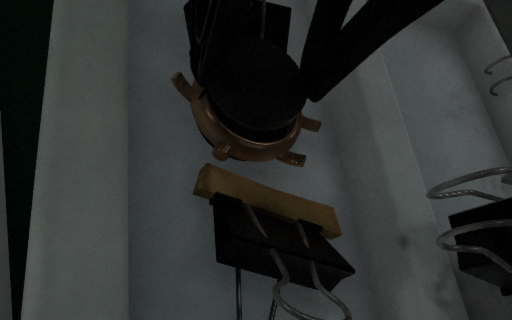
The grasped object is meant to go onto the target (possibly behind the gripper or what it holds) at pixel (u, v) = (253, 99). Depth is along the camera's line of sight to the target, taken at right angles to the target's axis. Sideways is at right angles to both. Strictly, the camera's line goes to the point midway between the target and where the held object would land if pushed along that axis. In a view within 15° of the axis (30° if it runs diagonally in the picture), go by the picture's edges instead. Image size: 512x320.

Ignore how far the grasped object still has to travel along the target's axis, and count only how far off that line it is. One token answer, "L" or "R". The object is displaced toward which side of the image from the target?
L

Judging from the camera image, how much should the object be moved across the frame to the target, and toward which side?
2.3 mm toward the right

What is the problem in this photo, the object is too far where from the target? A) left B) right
A
